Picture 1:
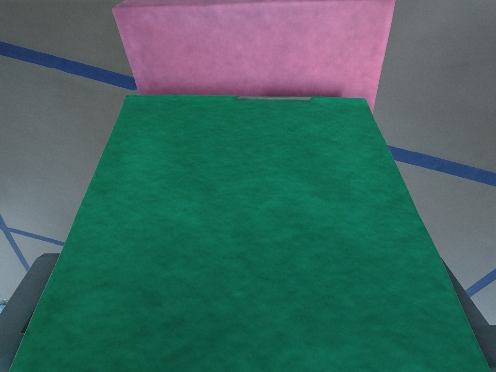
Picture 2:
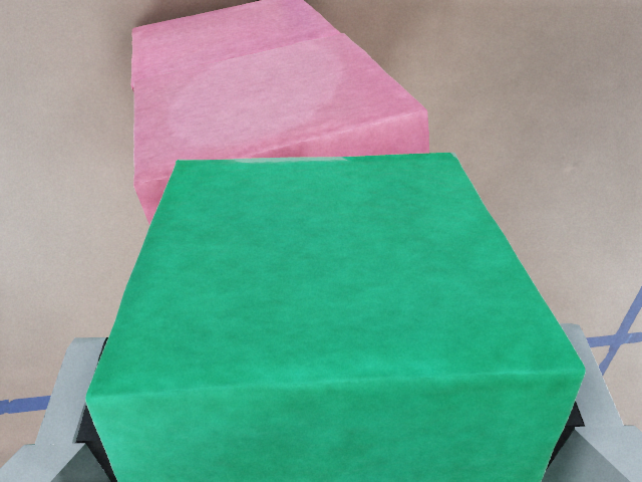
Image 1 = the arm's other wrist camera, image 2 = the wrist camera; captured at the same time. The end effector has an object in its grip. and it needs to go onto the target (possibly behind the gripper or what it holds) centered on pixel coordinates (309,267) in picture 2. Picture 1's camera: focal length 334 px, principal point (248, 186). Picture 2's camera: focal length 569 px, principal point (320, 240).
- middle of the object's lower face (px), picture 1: (244, 189)
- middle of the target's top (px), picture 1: (251, 130)
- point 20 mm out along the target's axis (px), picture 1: (234, 182)
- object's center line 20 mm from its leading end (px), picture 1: (248, 261)
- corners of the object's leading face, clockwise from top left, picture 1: (122, 93), (370, 96), (318, 247), (162, 250)
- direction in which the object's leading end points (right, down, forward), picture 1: [-0.05, -0.72, 0.69]
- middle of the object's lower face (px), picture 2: (318, 278)
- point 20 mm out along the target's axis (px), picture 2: (333, 329)
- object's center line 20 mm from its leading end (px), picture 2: (319, 355)
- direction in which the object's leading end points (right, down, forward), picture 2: [-0.01, -0.56, 0.83]
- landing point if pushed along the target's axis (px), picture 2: (301, 238)
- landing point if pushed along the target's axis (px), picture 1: (254, 154)

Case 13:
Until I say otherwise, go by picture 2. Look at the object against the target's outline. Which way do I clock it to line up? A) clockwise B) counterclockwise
B

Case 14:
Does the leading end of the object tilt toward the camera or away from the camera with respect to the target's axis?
away

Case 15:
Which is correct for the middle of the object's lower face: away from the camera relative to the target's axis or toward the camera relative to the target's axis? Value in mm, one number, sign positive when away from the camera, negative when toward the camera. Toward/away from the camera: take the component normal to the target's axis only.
-7.9
